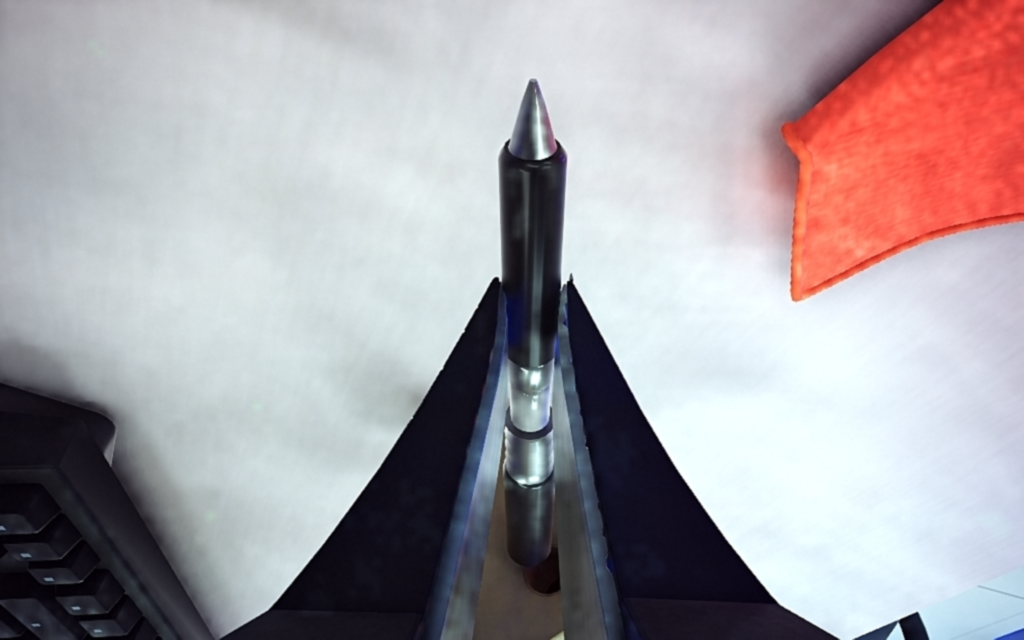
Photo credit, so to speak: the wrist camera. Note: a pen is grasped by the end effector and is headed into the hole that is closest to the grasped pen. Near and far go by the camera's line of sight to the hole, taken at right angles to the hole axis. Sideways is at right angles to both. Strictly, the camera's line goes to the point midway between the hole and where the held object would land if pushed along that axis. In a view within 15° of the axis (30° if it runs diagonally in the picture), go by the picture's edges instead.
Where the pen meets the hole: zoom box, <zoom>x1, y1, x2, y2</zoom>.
<zoom>400, 450, 590, 640</zoom>
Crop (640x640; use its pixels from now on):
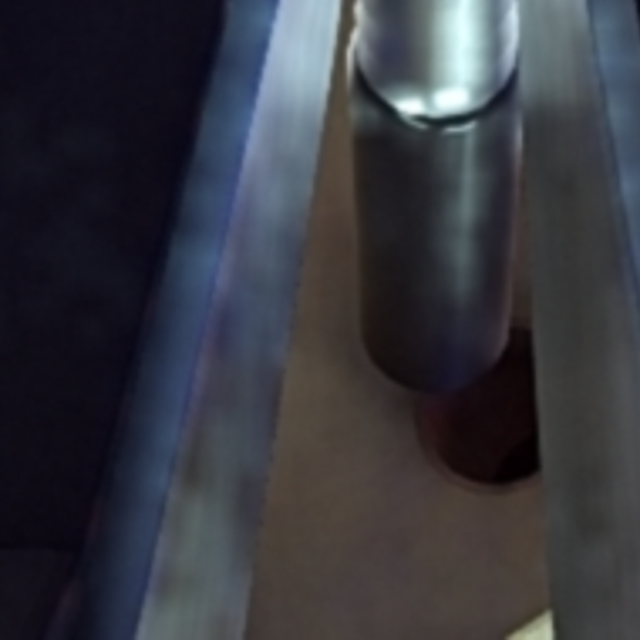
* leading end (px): (433, 327)
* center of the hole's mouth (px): (501, 403)
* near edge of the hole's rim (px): (541, 469)
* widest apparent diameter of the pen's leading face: 151 px
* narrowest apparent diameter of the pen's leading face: 141 px
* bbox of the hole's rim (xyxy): [423, 327, 579, 483]
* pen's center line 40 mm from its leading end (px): (436, 48)
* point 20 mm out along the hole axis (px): (429, 284)
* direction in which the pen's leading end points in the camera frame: [0.01, 0.71, 0.71]
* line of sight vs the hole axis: 28.2°
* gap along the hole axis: 2 mm
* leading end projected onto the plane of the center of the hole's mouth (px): (439, 336)
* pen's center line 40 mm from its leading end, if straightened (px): (269, 60)
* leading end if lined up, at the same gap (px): (495, 394)
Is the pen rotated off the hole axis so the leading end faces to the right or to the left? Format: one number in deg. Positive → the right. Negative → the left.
-14.3
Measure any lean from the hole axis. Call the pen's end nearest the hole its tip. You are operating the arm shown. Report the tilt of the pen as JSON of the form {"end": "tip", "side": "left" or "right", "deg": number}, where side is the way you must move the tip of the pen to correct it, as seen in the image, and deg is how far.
{"end": "tip", "side": "right", "deg": 14.3}
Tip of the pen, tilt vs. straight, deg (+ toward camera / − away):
-8.1°
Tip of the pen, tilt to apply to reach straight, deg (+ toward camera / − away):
8.1°
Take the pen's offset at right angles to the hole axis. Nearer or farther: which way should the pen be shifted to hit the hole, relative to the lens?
Nearer
